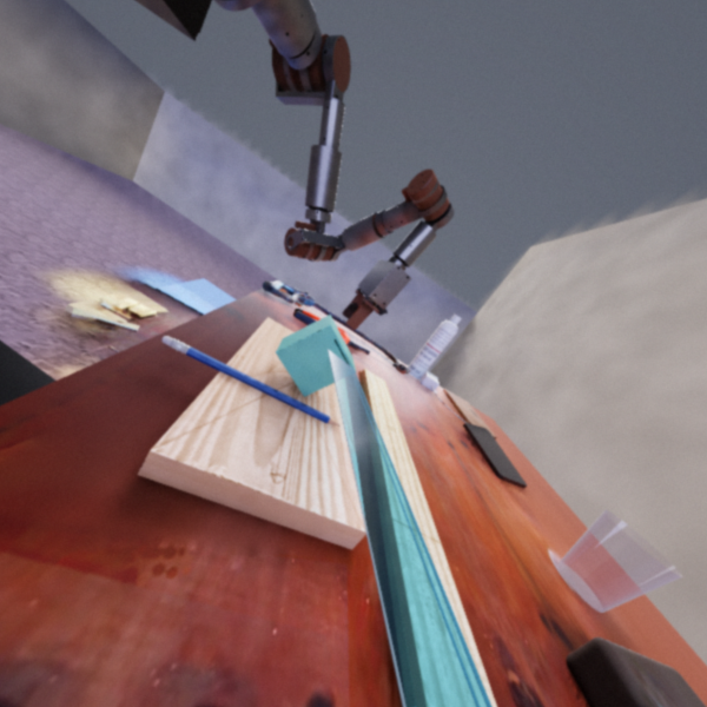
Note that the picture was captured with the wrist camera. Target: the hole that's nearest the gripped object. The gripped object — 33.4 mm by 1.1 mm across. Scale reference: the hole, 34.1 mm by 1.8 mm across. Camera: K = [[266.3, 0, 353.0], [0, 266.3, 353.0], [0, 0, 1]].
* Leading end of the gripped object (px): [341, 359]
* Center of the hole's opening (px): [342, 354]
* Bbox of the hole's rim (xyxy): [333, 339, 350, 368]
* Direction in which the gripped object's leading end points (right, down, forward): [-0.16, -0.34, 0.93]
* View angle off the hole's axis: 21°
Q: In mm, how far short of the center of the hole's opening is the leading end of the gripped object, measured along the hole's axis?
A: Hard to tell at this size: probably 6 to 33 mm. A closer look would help.
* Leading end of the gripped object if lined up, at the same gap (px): [343, 359]
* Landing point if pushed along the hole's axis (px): [340, 354]
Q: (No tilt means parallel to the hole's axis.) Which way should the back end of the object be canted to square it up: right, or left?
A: It should be canted left.
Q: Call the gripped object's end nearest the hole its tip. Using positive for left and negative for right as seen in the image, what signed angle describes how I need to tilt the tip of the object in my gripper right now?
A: -4°
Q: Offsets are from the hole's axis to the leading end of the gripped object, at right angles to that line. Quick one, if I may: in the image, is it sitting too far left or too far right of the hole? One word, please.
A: left
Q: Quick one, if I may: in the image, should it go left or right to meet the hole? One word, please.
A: right
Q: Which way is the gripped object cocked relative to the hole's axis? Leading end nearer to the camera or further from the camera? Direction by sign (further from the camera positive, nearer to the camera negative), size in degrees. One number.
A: 0
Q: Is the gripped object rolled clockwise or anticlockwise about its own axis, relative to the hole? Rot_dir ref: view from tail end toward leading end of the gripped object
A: Anticlockwise
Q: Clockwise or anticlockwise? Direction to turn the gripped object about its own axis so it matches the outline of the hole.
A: Clockwise
